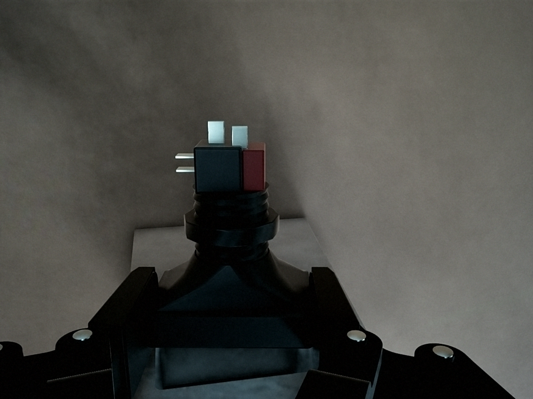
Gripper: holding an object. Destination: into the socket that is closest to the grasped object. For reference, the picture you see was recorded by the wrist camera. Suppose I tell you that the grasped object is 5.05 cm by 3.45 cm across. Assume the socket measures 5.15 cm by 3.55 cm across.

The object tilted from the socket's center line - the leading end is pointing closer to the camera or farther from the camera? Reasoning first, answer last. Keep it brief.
If it were straight, the object would be seen about 50° from end-on
It's seen about 61° from end-on
Its tail end leans 61 - 50 = 11° farther from the camera, so its leading end points closer to the camera
=> Closer

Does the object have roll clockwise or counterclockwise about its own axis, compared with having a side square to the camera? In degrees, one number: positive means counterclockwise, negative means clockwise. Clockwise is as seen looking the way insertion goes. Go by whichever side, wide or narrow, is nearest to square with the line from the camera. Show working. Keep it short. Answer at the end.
Across its leading end, its midline runs from [156, 320] to [311, 320]
Square to the camera, that would run from [155, 323] to [310, 317]
So it's rolled about 5° clockwise
=> -5

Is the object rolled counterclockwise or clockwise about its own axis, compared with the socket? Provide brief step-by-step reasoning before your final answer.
Across its leading end, its midline runs from [156, 320] to [311, 320]
Matched to the socket, that would run from [154, 327] to [308, 313]
So it's rolled about 11° clockwise
=> Clockwise
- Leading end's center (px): [233, 320]
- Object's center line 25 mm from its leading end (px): [232, 248]
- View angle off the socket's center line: 48°
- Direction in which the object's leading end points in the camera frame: [0.00, 0.96, 0.26]
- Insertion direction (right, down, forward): [-0.02, 0.90, 0.44]
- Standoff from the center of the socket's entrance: 8.6 mm
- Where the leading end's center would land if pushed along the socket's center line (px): [233, 340]
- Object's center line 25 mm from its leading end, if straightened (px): [233, 255]
